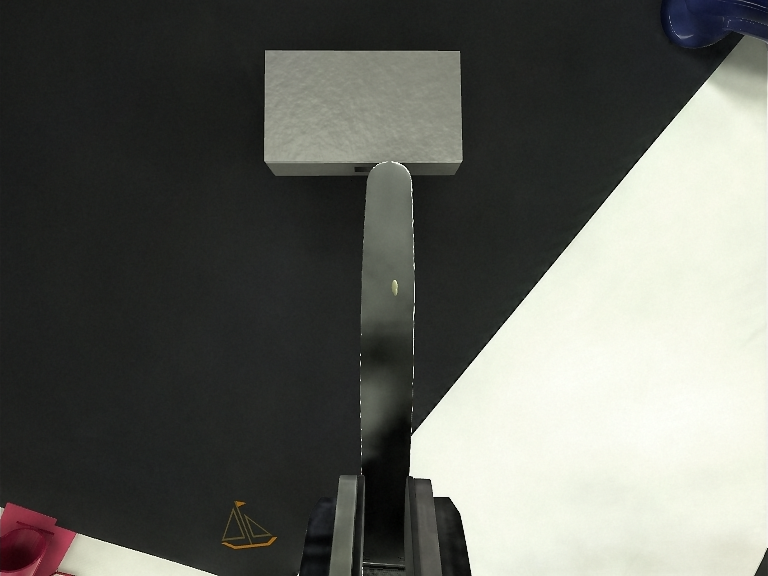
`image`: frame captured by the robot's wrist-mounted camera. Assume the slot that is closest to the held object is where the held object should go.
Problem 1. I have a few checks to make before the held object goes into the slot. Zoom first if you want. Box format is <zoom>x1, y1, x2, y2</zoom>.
<zoom>260, 100, 500, 340</zoom>
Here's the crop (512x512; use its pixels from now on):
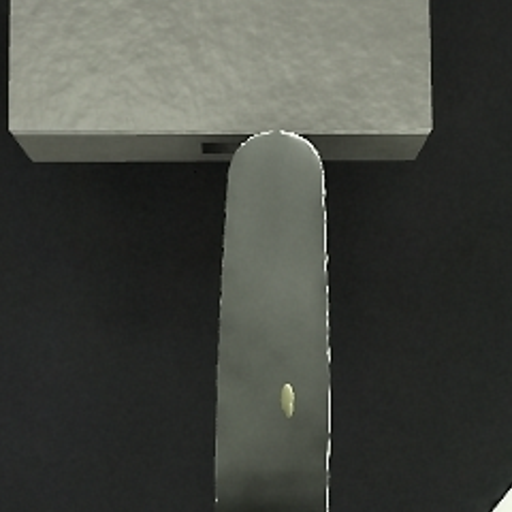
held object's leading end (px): x=277, y=135
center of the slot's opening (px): x=255, y=148
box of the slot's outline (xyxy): [200, 141, 310, 153]
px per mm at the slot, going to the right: 7.2
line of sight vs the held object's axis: 75°
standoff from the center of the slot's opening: 1.2 mm
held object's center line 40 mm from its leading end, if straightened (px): x=280, y=444
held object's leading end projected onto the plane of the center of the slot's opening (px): x=276, y=126
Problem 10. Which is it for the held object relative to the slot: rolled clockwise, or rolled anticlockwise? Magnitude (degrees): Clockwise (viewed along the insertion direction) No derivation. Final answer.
anticlockwise, 6°
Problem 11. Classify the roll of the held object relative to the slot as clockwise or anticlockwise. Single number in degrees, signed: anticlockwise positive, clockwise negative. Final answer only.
+6
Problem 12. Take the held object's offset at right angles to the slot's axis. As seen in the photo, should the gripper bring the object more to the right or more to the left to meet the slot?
It should bring it more to the left.
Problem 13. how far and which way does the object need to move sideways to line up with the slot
2.9 mm left
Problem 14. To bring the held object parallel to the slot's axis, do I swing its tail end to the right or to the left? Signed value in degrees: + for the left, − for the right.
-1
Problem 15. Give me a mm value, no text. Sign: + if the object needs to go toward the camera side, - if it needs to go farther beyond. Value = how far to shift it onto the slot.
-7.9
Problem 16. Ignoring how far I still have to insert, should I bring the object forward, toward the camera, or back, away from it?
I should bring it back.
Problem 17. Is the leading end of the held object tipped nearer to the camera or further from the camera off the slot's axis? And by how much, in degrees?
nearer, 6°
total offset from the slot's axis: 8.4 mm
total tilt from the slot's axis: 6°
